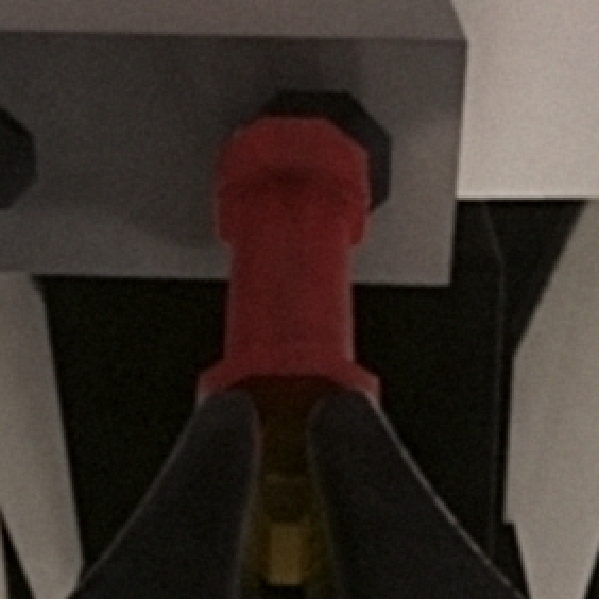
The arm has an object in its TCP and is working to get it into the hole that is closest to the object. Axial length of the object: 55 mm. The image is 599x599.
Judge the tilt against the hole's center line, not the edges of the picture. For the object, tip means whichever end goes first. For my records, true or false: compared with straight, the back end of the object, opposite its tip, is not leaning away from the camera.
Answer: False
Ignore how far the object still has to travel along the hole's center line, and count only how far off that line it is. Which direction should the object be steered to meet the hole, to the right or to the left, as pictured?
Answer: It should be steered to the right.
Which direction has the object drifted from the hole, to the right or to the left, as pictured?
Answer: It has drifted to the left.
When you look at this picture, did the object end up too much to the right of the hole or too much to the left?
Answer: left
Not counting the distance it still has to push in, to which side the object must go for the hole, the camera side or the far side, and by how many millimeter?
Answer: To the far side, 2.1 mm.
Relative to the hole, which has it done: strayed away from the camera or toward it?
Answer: toward
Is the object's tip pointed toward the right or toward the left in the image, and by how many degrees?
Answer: Toward the left, 2.2°
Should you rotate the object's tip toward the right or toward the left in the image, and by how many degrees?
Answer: Toward the right, 2.2°
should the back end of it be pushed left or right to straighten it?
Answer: left
